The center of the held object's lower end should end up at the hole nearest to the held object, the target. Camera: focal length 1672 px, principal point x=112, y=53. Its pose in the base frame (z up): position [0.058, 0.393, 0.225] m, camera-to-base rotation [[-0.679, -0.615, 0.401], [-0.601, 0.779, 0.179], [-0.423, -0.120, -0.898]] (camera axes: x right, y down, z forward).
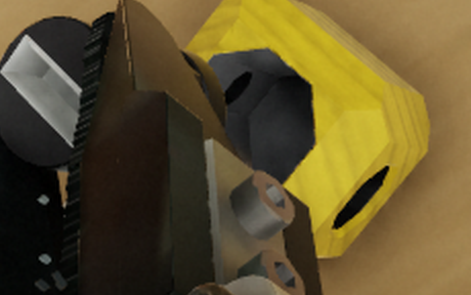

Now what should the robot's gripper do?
Tilt the held object's tail end 10 deg nearer to the camera, pivoting on its leading end. Shift the held object 1.7 mm toward the top of the picture and 6.2 mm nearer to the camera. Then guide it straight in.
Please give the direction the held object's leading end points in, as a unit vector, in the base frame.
[-0.15, -0.08, -0.99]
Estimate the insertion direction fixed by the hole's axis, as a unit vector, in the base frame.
[0.00, 0.00, -1.00]
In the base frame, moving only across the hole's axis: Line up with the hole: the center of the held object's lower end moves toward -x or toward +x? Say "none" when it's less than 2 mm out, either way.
-x
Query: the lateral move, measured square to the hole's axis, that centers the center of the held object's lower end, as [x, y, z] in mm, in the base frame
[-4.7, -4.3, 0.0]
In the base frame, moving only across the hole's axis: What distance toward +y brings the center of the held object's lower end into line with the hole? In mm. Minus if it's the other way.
-4.3
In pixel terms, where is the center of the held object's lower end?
x=174, y=118
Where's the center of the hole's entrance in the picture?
x=244, y=120
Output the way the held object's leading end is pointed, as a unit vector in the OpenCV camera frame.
[0.57, 0.15, 0.81]
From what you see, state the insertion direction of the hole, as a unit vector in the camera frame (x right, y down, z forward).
[0.42, 0.12, 0.90]
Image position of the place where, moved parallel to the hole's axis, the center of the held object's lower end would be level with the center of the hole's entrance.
x=197, y=123
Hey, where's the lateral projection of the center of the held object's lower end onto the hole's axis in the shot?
x=222, y=115
